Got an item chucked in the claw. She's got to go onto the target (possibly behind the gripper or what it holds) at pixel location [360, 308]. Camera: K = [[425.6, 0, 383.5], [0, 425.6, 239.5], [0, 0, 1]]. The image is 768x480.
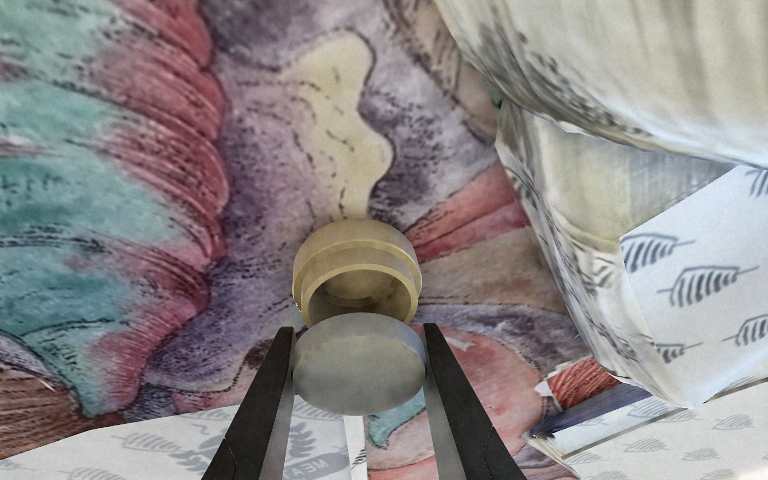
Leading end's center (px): [359, 356]
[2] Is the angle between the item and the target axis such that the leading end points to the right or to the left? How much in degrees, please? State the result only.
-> 3° right
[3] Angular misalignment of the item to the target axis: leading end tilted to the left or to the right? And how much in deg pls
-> 3° right
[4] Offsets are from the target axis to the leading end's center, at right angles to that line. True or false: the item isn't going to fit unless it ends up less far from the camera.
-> True
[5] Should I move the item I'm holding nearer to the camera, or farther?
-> I should move it nearer.
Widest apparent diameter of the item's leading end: 131 px
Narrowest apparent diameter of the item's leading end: 82 px
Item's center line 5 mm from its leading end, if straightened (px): [360, 370]
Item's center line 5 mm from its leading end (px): [359, 370]
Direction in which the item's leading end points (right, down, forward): [-0.06, -0.61, 0.79]
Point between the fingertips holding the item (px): [353, 331]
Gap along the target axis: 0.4 cm
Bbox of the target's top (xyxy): [300, 263, 418, 345]
